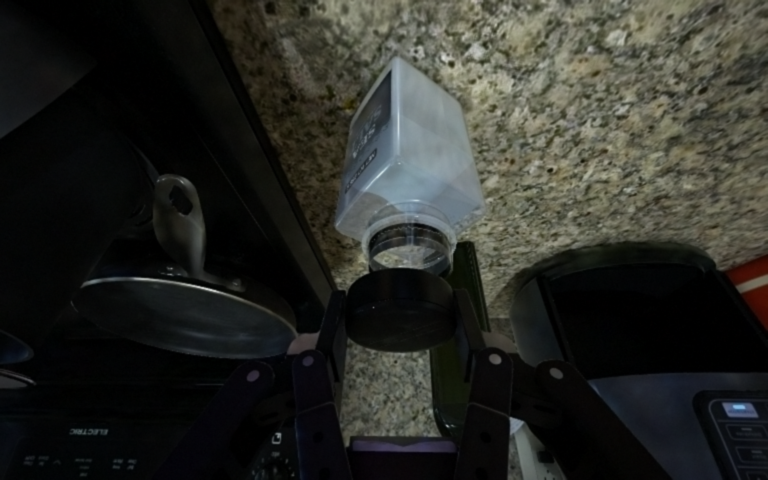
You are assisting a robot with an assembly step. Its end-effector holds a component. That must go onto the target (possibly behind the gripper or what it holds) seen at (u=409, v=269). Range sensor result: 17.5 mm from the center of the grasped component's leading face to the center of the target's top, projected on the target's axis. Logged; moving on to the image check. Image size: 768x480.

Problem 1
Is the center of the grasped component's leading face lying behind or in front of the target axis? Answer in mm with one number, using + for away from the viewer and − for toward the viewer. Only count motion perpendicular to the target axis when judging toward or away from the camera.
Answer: -1.1
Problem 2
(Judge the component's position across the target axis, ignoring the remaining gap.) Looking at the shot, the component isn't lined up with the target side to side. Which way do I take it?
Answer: Right
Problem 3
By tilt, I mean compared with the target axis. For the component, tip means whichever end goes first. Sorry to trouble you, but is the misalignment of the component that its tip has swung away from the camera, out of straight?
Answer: Yes
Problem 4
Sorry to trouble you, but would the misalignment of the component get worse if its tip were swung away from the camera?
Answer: Yes
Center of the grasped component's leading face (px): [399, 297]
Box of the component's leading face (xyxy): [347, 266, 452, 320]
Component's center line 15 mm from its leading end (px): [400, 324]
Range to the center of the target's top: 16.9 cm
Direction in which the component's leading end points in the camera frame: [0.02, -0.76, 0.65]
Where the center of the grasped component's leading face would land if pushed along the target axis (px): [399, 268]
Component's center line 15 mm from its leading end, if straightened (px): [399, 325]
